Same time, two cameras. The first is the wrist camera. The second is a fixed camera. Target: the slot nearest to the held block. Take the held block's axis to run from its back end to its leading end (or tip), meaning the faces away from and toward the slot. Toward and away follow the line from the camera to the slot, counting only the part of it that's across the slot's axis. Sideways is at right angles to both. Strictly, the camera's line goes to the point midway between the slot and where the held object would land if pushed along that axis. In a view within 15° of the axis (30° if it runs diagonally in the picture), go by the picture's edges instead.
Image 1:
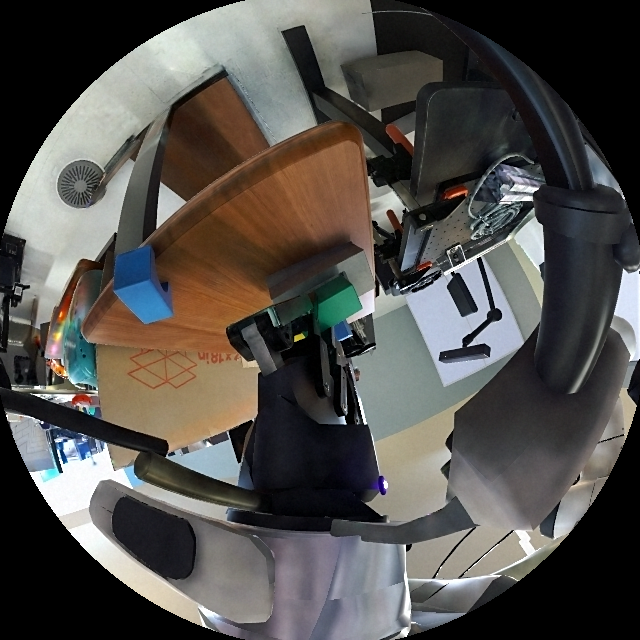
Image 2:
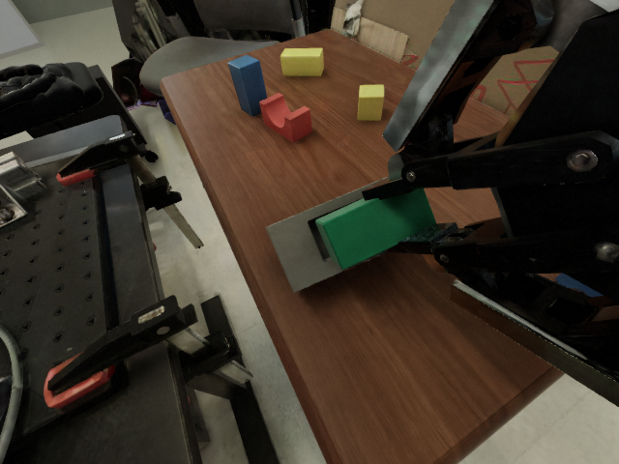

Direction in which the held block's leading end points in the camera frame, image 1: [-0.26, -0.47, 0.85]
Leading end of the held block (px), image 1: (321, 300)
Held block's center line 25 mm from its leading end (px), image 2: (378, 224)
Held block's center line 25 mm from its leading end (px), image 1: (328, 311)
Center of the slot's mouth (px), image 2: (357, 224)
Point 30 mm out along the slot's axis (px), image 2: (372, 224)
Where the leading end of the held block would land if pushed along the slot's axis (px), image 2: (362, 221)
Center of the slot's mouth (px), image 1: (323, 296)

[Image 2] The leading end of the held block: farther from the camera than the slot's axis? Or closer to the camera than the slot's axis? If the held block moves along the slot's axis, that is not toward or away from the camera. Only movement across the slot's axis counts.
Farther

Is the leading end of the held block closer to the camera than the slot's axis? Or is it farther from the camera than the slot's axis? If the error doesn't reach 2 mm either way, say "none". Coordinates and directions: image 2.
Farther
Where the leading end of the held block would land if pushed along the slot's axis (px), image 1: (320, 299)

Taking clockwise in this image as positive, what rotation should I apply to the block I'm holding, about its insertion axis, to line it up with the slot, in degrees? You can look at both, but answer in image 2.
+2°
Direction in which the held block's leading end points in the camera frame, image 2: [-0.12, -0.10, 0.99]
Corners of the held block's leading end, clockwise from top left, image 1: (288, 305), (341, 274), (352, 296), (301, 326)
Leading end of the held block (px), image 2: (364, 221)
